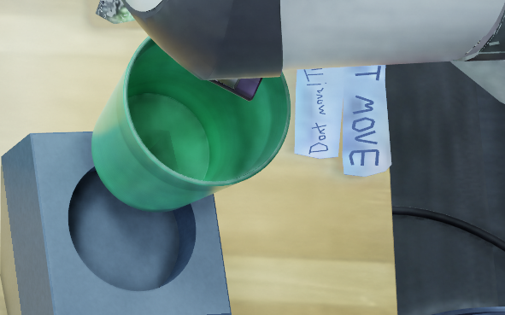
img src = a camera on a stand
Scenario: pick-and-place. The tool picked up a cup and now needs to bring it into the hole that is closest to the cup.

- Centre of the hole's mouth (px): x=132, y=223
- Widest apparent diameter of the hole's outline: 138 px
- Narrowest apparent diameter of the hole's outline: 123 px
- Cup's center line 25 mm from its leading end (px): x=167, y=137
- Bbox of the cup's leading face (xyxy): [90, 91, 211, 212]
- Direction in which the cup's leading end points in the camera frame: [-0.29, 0.24, 0.93]
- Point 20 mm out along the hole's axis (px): x=149, y=212
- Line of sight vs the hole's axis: 27°
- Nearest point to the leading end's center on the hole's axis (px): x=138, y=220
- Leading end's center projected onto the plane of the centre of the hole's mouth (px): x=146, y=155
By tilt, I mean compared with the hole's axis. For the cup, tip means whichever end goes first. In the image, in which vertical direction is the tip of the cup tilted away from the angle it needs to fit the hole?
Up
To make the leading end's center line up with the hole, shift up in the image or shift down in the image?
Down
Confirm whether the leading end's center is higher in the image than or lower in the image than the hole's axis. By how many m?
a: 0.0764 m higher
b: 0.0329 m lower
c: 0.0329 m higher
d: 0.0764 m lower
c
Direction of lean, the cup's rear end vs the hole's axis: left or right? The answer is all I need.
Left
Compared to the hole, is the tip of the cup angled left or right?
Right.
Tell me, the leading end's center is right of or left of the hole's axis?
Right
